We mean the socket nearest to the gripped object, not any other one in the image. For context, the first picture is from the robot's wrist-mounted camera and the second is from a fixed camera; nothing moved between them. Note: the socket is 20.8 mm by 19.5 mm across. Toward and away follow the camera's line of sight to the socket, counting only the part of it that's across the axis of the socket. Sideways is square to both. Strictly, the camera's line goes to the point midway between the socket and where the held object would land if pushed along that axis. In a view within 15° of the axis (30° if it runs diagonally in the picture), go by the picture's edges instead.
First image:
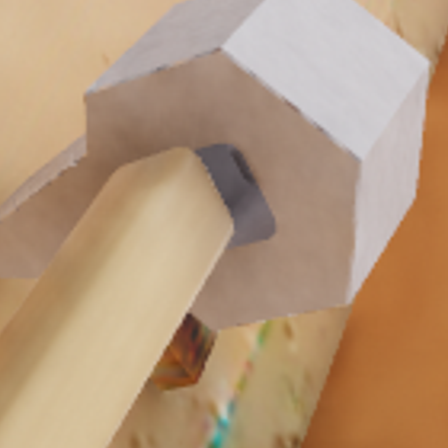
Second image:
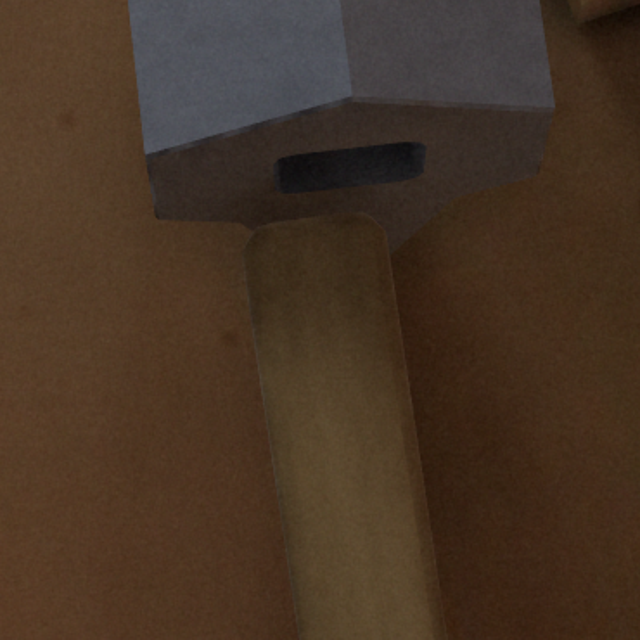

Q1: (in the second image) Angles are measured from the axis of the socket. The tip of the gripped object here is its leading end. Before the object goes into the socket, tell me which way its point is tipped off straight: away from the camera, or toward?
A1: Away
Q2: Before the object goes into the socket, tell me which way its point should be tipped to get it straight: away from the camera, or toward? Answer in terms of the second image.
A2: Toward
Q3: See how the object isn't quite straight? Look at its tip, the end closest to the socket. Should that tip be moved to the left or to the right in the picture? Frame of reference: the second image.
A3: Right
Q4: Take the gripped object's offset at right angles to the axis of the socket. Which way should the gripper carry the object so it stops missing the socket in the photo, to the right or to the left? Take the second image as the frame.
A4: It should carry it to the right.
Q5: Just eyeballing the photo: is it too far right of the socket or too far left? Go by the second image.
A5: It's too far left.
